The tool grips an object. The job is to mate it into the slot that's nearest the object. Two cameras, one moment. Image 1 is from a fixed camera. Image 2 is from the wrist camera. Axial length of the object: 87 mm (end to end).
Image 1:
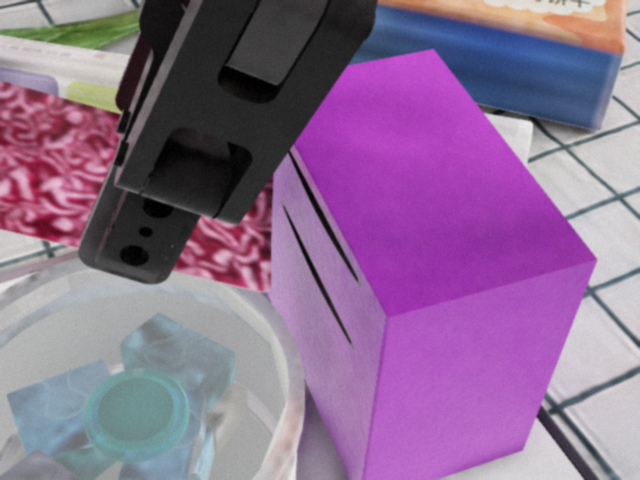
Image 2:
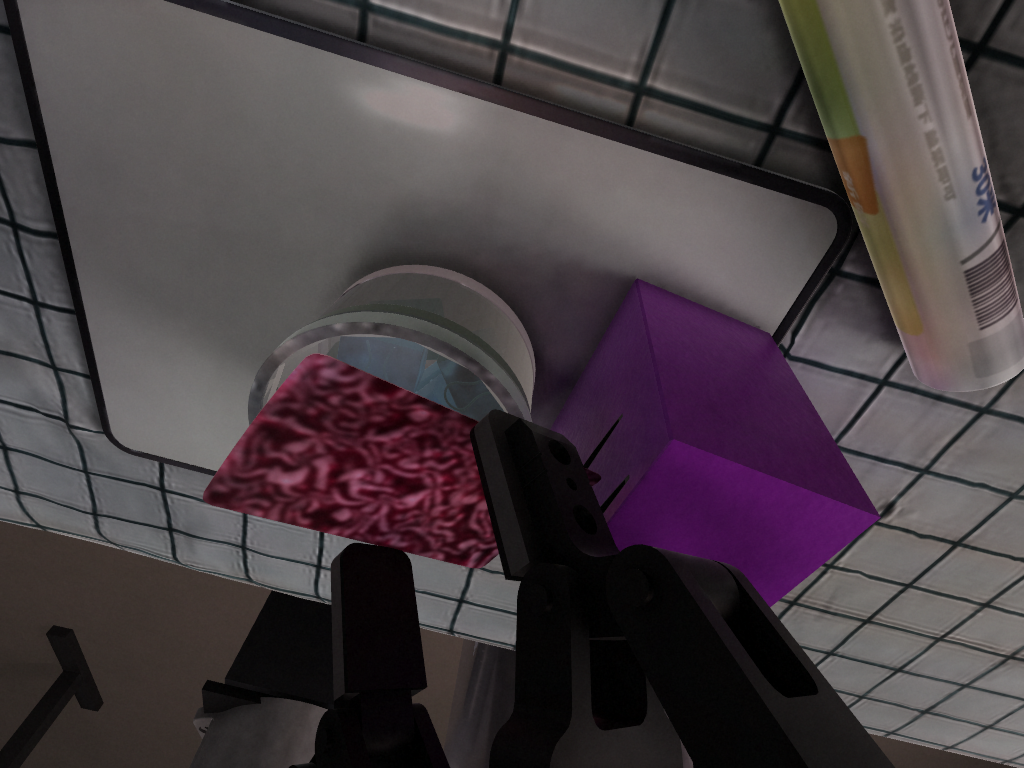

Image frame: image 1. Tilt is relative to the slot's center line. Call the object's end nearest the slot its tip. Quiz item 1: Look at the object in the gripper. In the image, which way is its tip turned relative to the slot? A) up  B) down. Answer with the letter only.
B

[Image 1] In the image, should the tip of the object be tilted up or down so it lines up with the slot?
up
